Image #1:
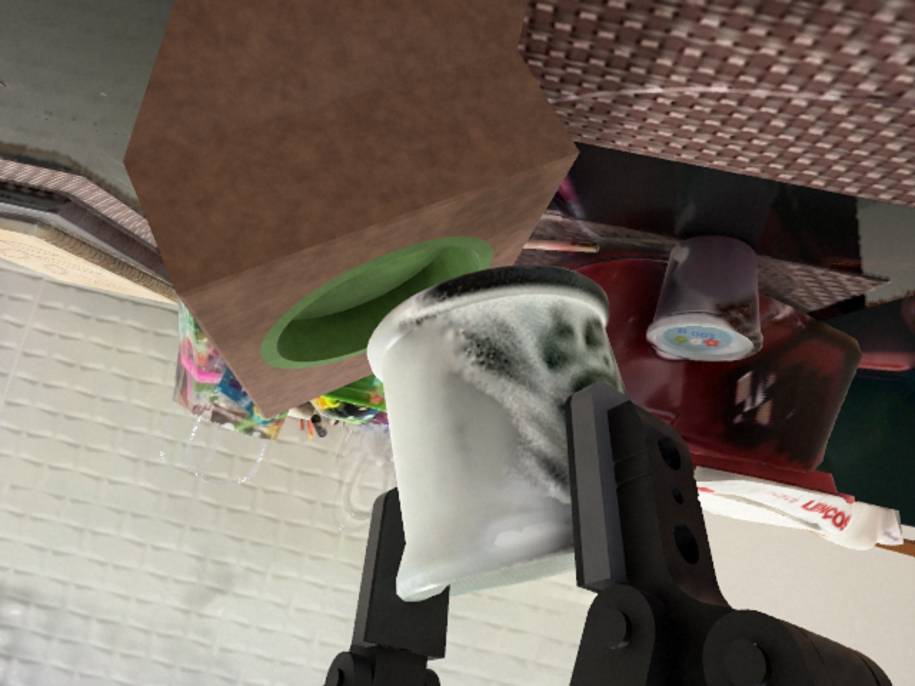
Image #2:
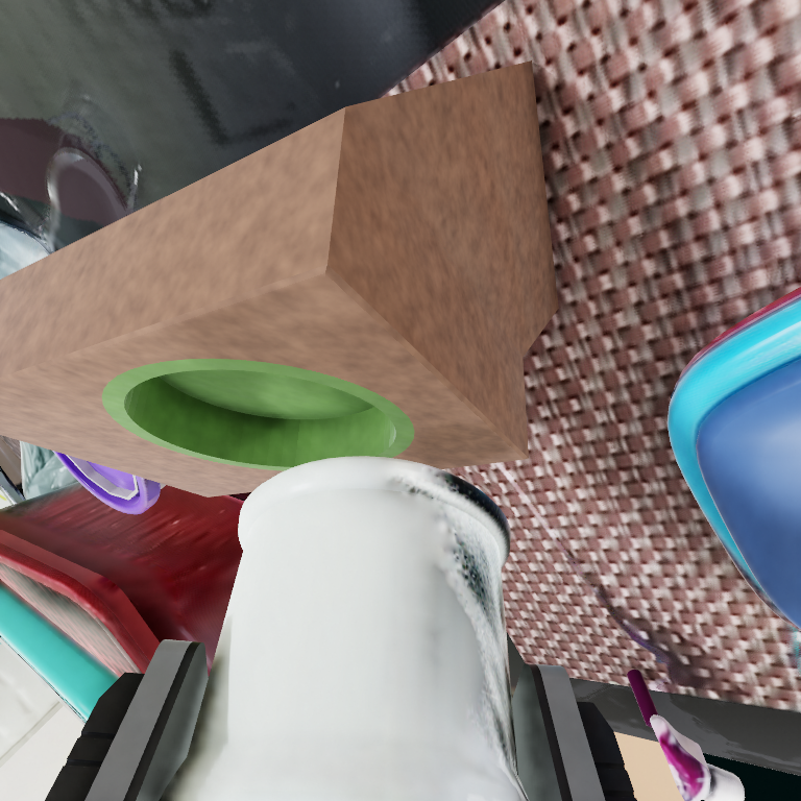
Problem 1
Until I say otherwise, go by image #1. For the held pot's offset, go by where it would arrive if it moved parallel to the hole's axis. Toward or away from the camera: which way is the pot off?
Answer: Toward the camera
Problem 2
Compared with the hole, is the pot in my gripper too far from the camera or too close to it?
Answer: It's too close to the camera.
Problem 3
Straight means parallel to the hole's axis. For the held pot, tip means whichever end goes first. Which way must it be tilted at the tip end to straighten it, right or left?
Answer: left
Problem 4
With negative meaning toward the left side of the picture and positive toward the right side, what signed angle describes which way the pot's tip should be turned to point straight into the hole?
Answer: -14°
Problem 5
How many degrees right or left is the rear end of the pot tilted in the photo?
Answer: 14° left.
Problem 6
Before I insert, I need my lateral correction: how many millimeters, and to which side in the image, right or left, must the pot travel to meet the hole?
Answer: 24 mm, left
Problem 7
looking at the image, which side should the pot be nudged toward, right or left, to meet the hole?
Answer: left
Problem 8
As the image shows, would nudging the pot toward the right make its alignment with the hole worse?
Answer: Yes
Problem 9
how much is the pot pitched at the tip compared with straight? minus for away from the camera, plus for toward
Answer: -13°
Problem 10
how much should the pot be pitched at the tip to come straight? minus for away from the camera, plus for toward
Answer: +13°
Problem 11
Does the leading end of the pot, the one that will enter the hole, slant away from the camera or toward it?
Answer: away
